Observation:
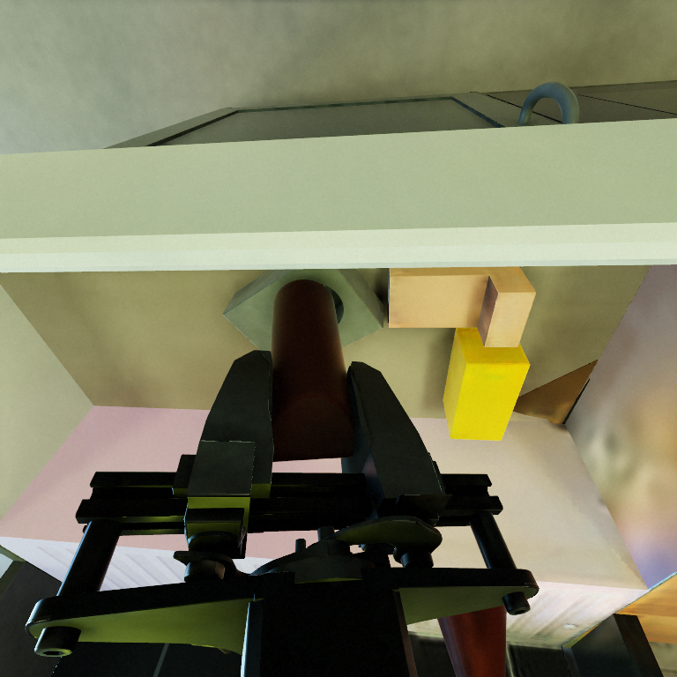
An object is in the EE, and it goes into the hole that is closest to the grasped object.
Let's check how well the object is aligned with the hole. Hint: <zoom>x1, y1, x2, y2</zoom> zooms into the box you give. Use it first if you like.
<zoom>160, 170, 510, 520</zoom>
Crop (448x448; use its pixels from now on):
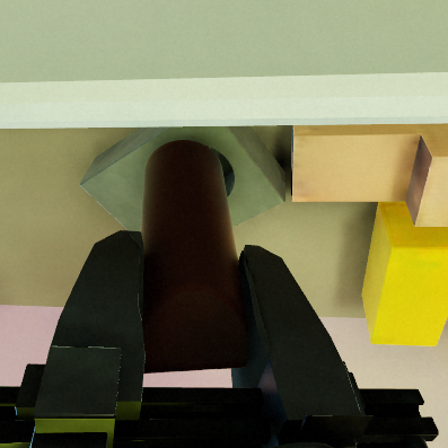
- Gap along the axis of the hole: 6.0 mm
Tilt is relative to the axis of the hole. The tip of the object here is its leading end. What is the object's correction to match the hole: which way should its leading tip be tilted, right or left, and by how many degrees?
Right, 11 degrees
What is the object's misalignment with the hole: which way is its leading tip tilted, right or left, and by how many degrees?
Left, 11 degrees
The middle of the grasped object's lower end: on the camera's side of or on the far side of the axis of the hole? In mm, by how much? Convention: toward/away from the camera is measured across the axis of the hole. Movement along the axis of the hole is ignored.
4.8 mm to the camera's side
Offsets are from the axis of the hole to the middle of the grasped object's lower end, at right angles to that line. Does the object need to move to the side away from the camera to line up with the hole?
Yes
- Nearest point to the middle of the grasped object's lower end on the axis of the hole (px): (193, 187)
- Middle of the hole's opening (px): (196, 177)
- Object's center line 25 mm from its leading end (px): (186, 218)
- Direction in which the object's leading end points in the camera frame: [-0.11, -0.64, 0.76]
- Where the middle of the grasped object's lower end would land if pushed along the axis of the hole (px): (186, 163)
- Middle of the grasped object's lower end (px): (183, 172)
